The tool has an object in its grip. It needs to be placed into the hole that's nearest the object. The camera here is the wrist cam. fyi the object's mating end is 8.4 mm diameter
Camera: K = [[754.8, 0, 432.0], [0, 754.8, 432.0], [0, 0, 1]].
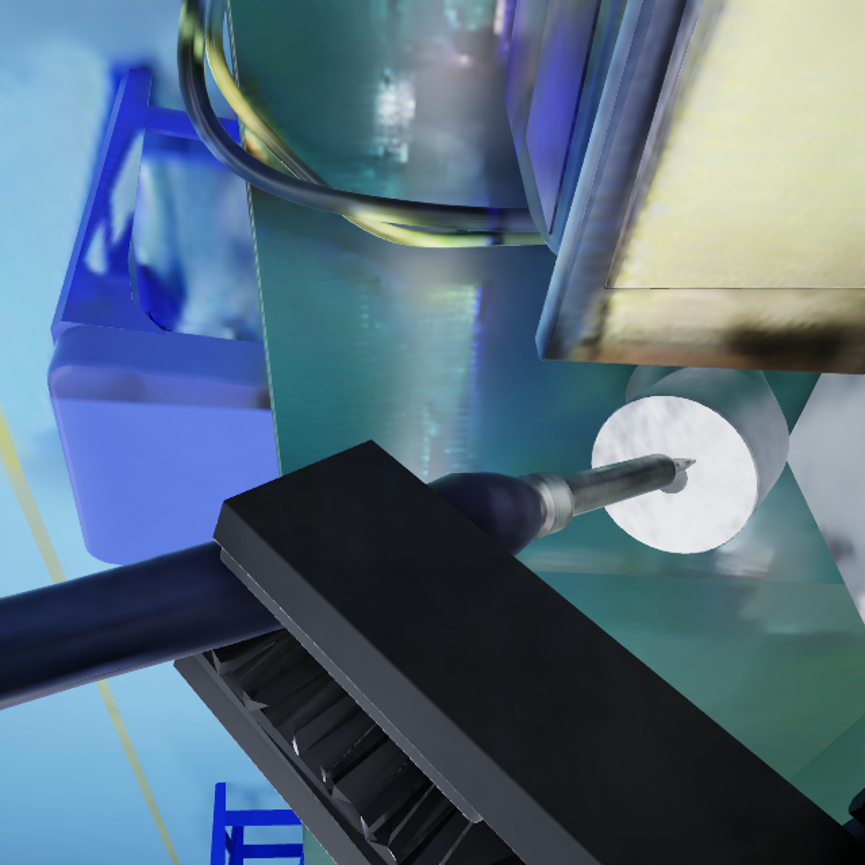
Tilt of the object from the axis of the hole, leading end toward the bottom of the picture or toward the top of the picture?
down
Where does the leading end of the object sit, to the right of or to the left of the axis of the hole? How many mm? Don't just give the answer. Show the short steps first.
Leading end at (694, 461), hole at (668, 476)
Gap along the axis ≈ 7.6 mm
Pushed straight in, it lands at (703, 452)
Its miss has a component of 31.4 px right
Scale that way ≈ 3.84 px/mm
Offset = 31.4 / 3.84 = 8.2 mm
Final answer: right, 8.2 mm
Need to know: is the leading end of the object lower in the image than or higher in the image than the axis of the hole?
higher
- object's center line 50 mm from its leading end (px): (576, 493)
